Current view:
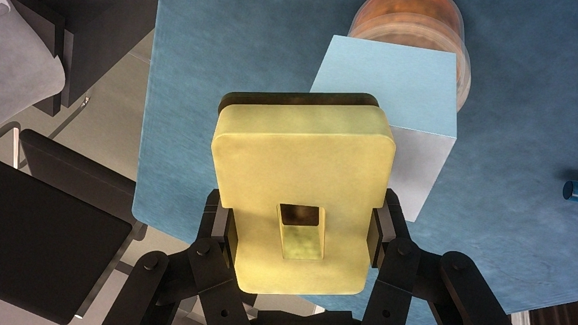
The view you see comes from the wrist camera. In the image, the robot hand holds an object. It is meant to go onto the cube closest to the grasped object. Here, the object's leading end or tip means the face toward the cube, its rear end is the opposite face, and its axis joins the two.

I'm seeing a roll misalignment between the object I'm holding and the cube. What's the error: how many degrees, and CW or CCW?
2° CCW
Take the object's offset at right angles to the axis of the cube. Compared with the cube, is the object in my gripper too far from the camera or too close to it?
It's too far from the camera.
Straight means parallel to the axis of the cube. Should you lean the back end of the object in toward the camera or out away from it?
away
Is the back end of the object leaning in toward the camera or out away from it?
toward
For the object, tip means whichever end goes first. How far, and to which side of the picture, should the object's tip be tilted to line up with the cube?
15° to the right
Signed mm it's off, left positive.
30.7 mm
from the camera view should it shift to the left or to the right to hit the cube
to the right
